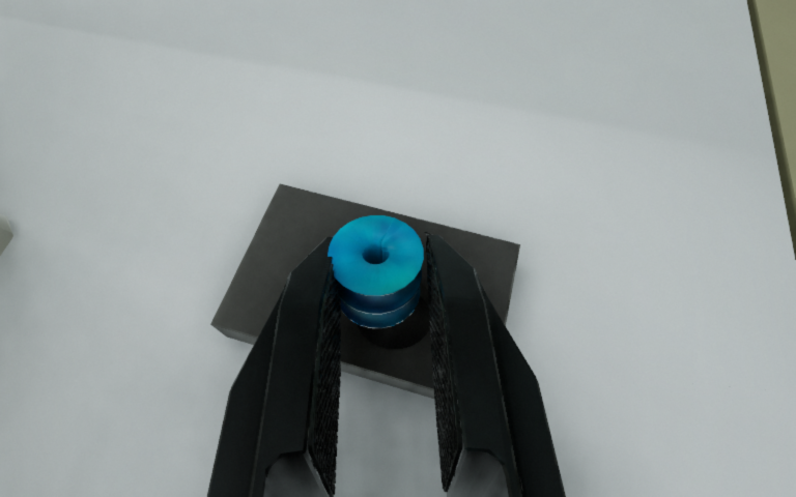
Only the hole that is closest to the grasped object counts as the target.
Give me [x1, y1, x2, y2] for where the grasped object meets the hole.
[330, 230, 500, 400]
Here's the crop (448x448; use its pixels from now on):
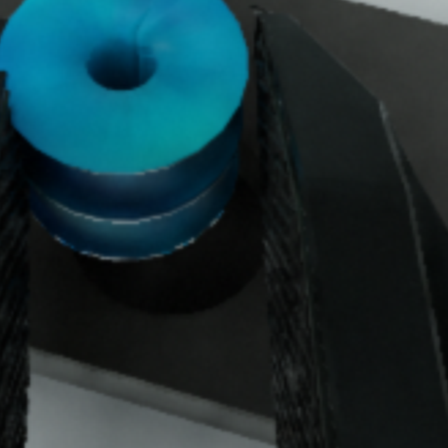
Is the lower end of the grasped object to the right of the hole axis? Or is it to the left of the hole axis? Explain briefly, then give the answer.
Bottom at (128, 158), hole at (170, 210)
Gap along the axis ≈ 10.9 mm
Pushed straight in, it lands at (131, 196)
Its miss has a component of 38.9 px left
Scale that way ≈ 9.9 px/mm
Offset = 38.9 / 9.9 = 3.9 mm
=> left
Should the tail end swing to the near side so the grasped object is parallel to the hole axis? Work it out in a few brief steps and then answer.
Bottom at (128, 158)
10 mm back along its center line: (124, 101)
If it were straight, that would be at (124, 116)
The difference has a component of 15.6 px to the far side
At about 10.77 px/mm, that's 15.6 / 10.77 = 1.4 mm
Its tail end leans asin(1.4 / 10) = 8° that way, so its bottom points to the near side
=> yes
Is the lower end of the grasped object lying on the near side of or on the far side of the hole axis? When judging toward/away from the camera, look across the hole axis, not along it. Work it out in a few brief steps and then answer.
Bottom at (128, 158), hole at (170, 210)
Gap along the axis ≈ 10.9 mm
Pushed straight in, it lands at (131, 196)
Its miss has a component of 15.3 px to the far side
Scale that way ≈ 9.46 px/mm
Offset = 15.3 / 9.46 = 1.6 mm
=> far side
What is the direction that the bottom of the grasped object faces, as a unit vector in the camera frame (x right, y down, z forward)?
[0.00, 0.57, 0.82]
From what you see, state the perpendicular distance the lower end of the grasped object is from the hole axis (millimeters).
4.2
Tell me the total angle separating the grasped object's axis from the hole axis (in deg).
8
